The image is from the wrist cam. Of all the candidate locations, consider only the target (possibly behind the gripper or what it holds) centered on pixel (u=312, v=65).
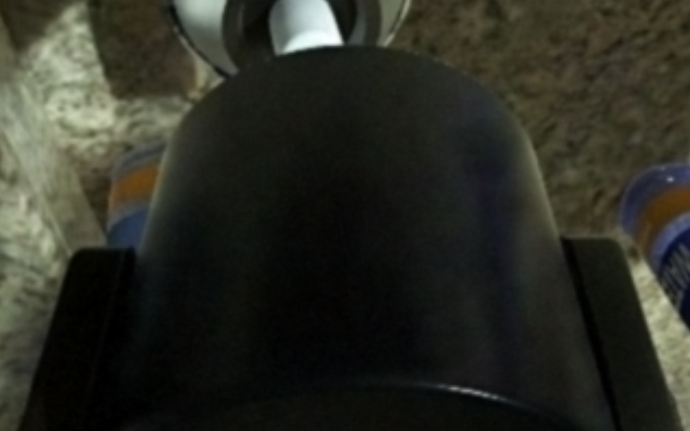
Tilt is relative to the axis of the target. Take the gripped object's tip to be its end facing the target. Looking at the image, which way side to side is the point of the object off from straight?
Right
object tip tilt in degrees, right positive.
9.6
